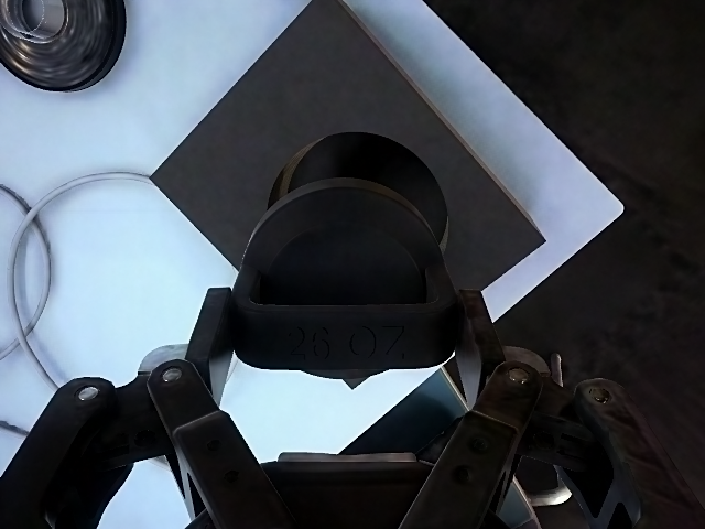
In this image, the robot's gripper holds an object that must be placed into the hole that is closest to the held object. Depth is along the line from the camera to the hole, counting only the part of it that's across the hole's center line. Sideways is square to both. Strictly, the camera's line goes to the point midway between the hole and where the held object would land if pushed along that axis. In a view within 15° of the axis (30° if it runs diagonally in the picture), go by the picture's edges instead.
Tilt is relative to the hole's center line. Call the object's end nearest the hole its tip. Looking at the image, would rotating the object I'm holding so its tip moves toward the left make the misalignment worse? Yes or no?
Yes

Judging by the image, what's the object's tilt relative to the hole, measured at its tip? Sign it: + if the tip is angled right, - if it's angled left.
-10°

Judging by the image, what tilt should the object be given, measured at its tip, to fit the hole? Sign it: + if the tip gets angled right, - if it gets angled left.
10°

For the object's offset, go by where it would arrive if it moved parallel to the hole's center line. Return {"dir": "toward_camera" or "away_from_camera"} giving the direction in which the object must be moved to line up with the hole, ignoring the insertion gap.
{"dir": "toward_camera"}
